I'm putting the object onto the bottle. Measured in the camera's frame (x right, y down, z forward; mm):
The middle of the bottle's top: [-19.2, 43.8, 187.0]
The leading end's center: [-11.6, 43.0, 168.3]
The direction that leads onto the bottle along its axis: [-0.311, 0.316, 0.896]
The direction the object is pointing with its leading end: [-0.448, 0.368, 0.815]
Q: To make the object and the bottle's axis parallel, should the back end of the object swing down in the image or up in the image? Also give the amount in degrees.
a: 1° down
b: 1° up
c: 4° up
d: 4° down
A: d
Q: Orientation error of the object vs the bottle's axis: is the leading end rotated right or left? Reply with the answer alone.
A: left
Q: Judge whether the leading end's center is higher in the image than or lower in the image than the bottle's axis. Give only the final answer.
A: lower
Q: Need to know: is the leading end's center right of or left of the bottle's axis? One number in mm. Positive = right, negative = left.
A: +1.7
